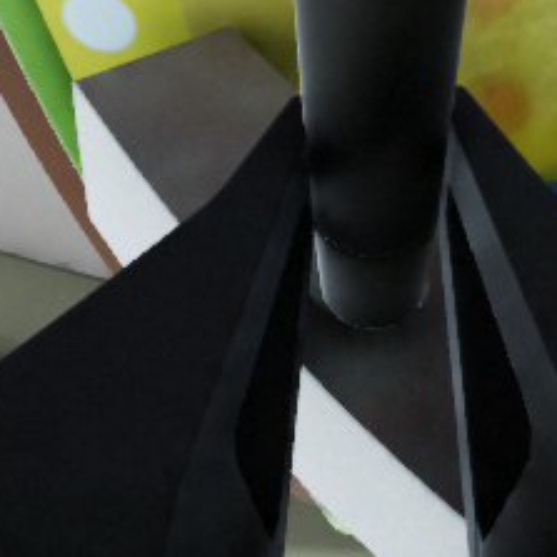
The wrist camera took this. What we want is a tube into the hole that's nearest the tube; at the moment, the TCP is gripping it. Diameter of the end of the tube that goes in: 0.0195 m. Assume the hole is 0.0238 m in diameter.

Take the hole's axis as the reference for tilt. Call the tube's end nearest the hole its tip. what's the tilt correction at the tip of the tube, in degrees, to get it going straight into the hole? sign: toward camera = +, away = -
+2°

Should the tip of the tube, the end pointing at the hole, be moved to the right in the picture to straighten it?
No

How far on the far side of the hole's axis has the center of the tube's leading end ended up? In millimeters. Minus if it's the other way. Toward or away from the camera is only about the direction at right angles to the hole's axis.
-4.8

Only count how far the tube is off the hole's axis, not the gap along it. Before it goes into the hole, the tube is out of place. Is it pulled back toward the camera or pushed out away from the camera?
Pulled back

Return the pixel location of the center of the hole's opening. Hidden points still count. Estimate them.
(366, 270)

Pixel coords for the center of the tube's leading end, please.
(373, 287)

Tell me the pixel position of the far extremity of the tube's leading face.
(385, 248)

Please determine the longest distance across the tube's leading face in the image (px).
102 px

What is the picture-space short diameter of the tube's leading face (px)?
82 px

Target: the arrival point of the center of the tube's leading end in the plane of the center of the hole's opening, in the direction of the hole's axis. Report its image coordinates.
(370, 294)

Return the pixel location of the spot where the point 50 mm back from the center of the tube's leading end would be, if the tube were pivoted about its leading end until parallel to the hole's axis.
(437, 92)
